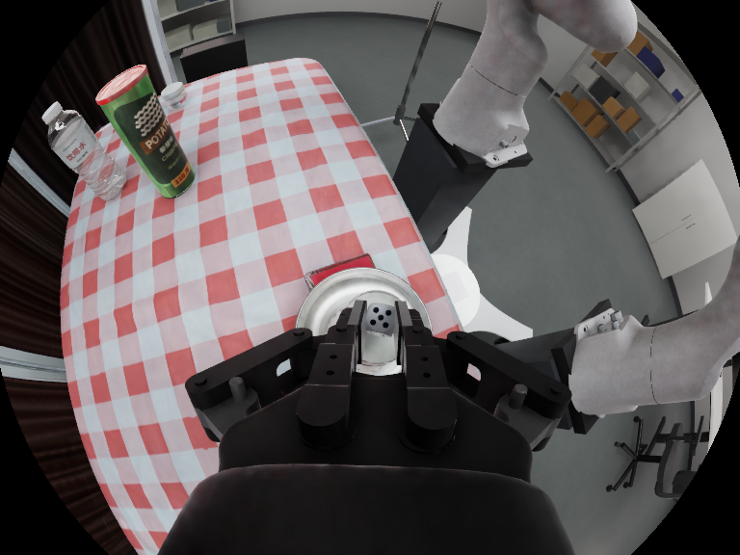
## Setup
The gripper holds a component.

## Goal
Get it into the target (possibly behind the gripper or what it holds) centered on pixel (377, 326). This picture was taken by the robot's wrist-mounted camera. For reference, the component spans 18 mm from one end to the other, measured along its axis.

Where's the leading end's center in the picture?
(380, 322)
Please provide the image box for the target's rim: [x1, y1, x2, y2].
[342, 291, 412, 362]
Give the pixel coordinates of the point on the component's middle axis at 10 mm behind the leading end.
(380, 320)
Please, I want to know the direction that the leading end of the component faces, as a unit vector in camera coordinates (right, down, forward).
[0.04, 0.34, 0.94]
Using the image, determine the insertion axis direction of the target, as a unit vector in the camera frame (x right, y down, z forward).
[-0.17, 0.32, 0.93]
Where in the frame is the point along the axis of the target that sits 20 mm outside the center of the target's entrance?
(384, 321)
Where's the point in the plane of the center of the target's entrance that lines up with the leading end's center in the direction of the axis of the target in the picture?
(376, 325)
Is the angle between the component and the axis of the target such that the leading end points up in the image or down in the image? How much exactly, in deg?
0.9 degrees down
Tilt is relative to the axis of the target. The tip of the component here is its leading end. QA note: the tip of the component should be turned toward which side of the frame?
Left
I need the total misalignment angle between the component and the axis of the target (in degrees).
12.4
